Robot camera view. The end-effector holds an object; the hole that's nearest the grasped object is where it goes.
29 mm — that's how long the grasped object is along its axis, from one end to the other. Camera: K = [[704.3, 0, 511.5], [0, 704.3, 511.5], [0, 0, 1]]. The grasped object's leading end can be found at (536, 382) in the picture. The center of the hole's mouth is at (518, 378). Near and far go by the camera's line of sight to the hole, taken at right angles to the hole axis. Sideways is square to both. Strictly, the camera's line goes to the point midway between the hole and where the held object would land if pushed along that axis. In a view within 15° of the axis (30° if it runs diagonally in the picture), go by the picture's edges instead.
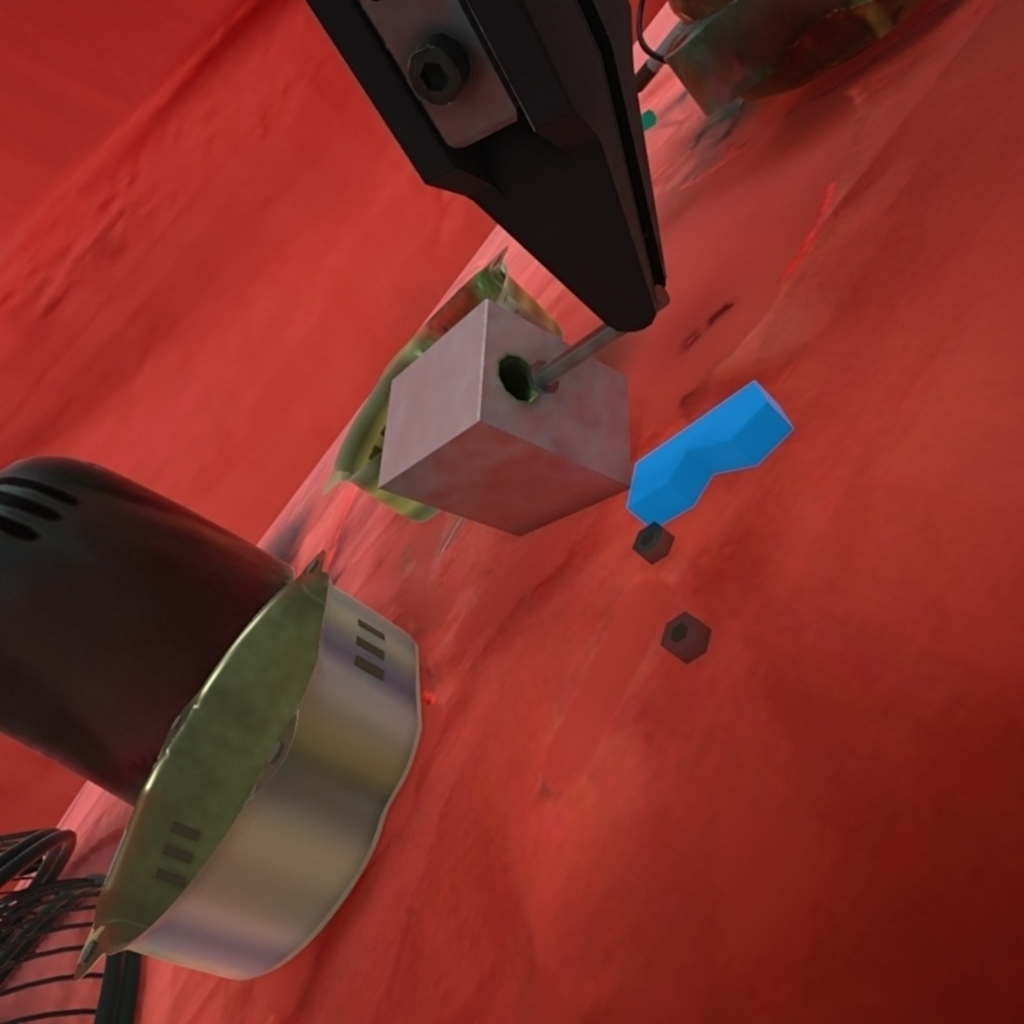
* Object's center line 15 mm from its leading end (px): (596, 341)
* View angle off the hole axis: 49°
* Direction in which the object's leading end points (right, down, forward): [-0.60, 0.30, 0.75]
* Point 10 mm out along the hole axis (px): (557, 351)
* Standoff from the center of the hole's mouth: 2 mm
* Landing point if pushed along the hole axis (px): (528, 388)
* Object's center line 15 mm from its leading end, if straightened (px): (598, 341)
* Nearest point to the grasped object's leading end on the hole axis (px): (527, 372)
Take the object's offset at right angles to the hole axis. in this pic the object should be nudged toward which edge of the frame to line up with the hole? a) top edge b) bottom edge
a
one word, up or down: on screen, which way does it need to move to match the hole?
up
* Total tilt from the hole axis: 2°
